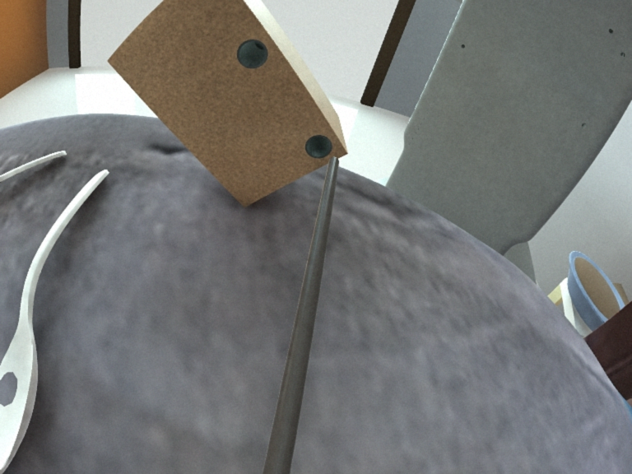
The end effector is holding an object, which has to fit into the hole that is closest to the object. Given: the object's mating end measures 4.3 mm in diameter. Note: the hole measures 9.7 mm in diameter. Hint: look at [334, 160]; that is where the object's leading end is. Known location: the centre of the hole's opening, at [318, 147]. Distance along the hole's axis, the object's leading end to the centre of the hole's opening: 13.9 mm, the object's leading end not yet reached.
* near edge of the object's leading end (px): [333, 155]
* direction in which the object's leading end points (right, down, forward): [0.14, -0.71, 0.69]
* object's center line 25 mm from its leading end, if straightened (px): [340, 200]
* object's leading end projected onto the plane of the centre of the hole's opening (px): [331, 143]
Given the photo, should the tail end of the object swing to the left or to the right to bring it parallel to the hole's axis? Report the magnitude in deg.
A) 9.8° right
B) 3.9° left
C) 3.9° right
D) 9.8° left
A
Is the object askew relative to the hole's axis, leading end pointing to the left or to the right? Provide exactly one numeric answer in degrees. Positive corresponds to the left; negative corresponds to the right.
-9.8
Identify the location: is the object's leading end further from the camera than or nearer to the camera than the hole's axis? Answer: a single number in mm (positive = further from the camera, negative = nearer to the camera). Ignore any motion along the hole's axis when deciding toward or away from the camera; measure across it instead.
-1.0
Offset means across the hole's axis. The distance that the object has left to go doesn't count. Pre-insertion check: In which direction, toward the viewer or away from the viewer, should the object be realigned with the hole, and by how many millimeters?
Away from the viewer, 1.0 mm
